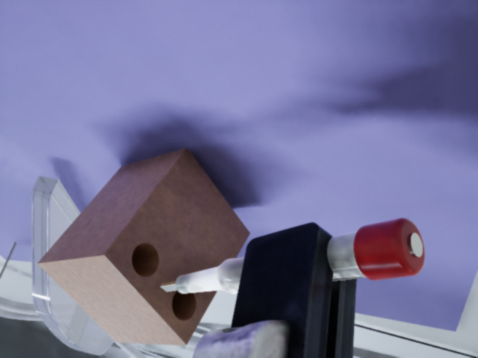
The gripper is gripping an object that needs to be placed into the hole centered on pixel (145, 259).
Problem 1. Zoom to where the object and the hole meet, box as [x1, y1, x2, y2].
[90, 188, 260, 358]
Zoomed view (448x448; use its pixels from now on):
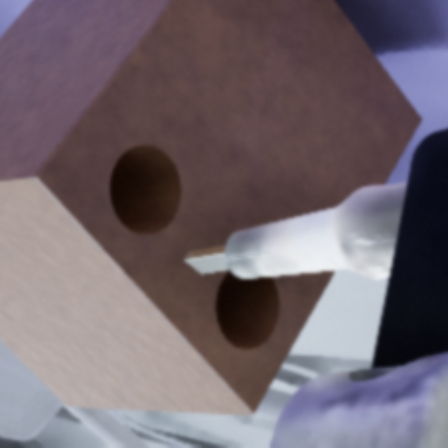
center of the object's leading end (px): (194, 262)
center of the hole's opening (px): (146, 189)
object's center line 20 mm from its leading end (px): (316, 242)
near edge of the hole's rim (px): (109, 191)
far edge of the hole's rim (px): (181, 187)
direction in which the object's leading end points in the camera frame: [-0.72, 0.23, 0.65]
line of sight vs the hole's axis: 39 degrees
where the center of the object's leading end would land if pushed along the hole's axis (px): (167, 264)
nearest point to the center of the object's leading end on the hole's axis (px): (173, 186)
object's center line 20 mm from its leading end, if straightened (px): (319, 256)

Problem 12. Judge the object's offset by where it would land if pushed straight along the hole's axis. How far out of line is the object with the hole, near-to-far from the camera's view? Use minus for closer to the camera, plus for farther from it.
+2.5 mm

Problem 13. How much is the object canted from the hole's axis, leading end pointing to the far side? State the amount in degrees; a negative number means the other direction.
+1

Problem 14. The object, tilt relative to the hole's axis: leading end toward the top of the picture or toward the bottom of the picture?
down

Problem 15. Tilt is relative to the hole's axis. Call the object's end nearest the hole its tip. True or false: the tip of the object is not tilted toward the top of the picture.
True
